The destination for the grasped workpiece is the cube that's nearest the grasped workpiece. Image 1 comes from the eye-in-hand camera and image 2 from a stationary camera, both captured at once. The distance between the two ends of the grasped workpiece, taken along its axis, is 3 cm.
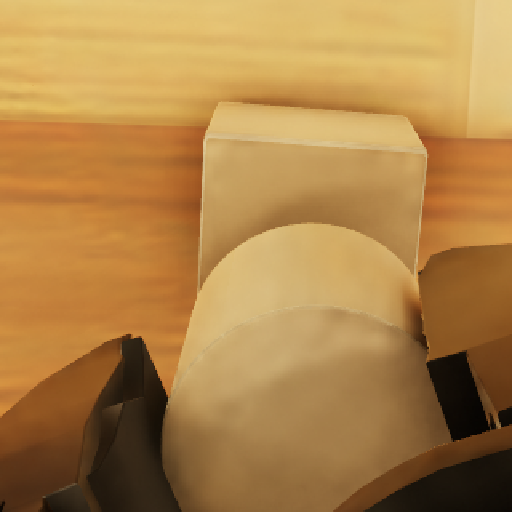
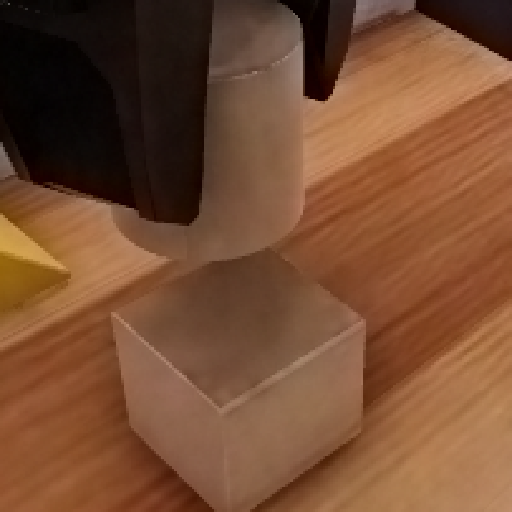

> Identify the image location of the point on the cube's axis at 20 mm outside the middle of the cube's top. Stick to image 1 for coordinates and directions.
[313, 293]
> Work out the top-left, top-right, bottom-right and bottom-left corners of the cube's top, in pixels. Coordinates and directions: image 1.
[202, 132], [430, 150], [409, 354], [193, 343]
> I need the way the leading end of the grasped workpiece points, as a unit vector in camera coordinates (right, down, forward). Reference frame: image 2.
[-0.11, 0.77, 0.63]
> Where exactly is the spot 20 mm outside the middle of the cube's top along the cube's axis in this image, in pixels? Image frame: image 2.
[233, 217]
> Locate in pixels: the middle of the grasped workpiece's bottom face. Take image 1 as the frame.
[311, 338]
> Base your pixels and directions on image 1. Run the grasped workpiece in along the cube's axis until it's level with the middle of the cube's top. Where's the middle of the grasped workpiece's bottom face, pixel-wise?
[309, 288]
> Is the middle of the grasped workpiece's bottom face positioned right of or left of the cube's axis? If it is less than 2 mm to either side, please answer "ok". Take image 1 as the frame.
ok
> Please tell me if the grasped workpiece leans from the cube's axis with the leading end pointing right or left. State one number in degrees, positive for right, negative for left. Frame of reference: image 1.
0
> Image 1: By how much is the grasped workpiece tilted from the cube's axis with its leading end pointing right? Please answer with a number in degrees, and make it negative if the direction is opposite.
0
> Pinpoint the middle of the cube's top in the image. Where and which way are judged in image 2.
[239, 314]
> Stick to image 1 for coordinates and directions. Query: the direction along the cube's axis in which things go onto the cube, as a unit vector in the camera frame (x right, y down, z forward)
[-0.11, -0.29, 0.95]
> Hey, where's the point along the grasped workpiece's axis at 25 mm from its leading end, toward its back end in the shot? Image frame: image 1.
[314, 427]
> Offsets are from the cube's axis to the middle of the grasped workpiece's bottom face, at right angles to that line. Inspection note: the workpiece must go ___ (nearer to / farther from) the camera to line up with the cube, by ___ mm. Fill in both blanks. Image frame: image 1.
Nearer to, 5.8 mm
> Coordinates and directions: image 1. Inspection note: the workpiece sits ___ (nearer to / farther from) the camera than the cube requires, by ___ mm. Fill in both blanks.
Farther from, 5.8 mm
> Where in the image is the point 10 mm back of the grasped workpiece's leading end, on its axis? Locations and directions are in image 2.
[205, 149]
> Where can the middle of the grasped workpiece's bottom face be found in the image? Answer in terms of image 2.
[209, 203]
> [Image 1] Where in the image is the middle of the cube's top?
[310, 248]
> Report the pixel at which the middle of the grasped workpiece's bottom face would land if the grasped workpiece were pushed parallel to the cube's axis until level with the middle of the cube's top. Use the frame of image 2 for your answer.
[216, 296]
